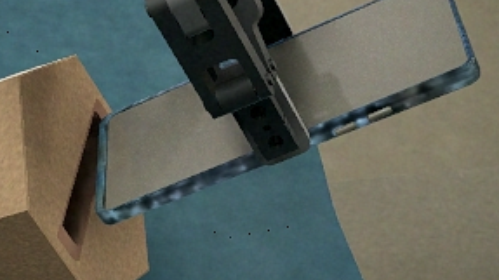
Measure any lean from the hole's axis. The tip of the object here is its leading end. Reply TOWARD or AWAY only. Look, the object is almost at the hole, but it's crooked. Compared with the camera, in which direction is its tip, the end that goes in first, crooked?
TOWARD
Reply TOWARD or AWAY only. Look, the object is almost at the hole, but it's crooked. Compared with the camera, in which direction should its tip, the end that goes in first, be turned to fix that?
AWAY
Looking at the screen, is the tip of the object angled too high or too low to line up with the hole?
Too low
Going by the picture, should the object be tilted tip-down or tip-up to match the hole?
tip-up
